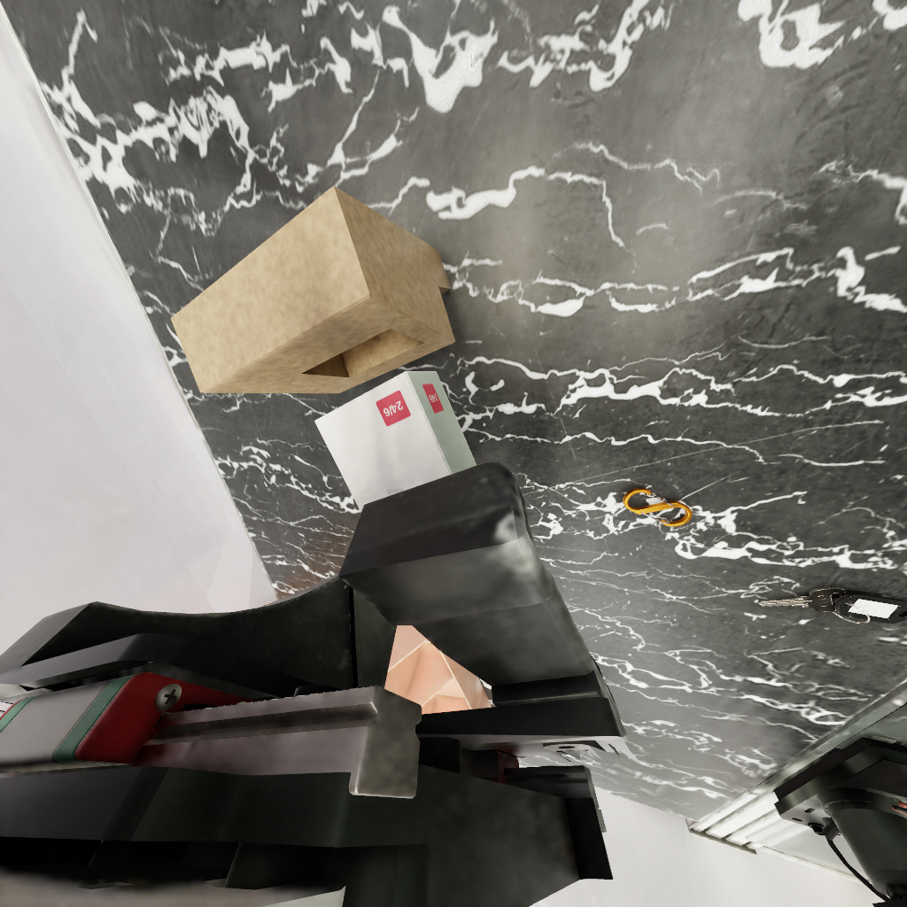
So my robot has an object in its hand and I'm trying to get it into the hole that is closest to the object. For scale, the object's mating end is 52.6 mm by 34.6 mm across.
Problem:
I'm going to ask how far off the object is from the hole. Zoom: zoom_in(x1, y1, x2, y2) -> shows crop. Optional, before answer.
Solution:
zoom_in(160, 220, 480, 540)
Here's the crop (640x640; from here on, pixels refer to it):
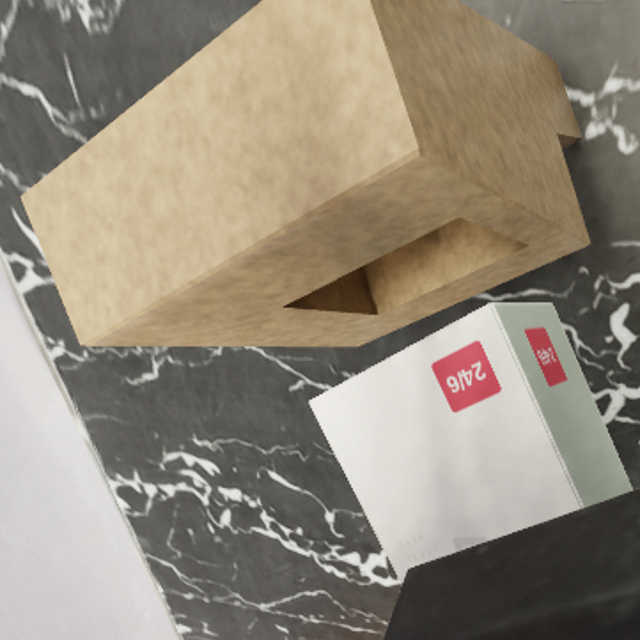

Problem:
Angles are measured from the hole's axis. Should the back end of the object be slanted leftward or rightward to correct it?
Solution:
It should be slanted leftward.

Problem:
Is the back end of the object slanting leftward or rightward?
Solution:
It slants rightward.

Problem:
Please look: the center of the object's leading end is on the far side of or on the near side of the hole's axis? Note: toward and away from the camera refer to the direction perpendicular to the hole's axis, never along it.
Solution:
Near side

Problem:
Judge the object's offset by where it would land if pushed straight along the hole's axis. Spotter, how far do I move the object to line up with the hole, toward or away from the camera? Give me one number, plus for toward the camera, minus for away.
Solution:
-10.8 mm

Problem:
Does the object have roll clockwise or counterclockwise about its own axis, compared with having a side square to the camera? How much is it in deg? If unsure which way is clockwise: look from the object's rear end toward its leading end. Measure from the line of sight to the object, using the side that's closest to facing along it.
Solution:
Counterclockwise, 31°

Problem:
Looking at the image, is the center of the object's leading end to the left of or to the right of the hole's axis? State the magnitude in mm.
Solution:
Left, 0.3 mm

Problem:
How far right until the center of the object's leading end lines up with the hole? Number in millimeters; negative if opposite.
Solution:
+0.3

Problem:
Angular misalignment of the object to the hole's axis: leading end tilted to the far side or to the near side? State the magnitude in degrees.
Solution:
Near side, 1°
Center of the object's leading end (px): (435, 349)
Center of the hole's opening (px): (411, 275)
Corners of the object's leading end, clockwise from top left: (306, 401), (491, 300), (552, 301), (397, 381)
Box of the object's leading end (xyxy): [306, 300, 552, 401]
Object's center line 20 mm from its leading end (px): (471, 425)
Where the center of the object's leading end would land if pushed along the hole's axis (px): (405, 261)
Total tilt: 7°
